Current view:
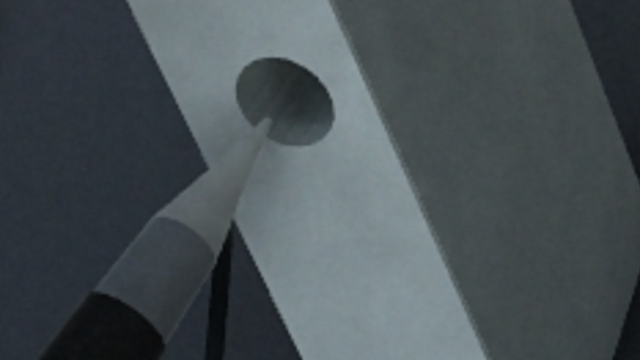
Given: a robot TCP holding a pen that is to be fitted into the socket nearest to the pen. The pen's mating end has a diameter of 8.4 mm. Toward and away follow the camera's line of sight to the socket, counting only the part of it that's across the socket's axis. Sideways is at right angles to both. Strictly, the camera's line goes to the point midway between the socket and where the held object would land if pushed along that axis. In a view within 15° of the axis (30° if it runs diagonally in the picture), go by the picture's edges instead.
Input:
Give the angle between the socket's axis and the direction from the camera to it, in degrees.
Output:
42 degrees
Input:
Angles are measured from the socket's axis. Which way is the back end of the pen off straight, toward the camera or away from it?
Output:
Away from the camera, by 17°.
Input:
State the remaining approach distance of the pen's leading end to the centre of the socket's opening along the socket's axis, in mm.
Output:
3 mm
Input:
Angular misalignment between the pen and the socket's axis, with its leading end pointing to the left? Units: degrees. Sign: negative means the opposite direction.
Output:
-1
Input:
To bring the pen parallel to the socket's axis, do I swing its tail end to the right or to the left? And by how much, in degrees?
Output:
Right, 1 degree
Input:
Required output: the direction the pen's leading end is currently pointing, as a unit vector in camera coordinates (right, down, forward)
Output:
[0.50, -0.65, 0.58]
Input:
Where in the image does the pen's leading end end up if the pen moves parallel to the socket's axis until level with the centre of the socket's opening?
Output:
(280, 103)
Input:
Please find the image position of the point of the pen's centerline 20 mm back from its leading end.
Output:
(150, 288)
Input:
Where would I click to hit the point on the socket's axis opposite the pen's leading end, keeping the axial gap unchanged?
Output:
(273, 119)
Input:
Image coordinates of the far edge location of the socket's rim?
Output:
(262, 135)
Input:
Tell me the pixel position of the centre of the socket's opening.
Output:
(284, 102)
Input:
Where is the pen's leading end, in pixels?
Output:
(269, 120)
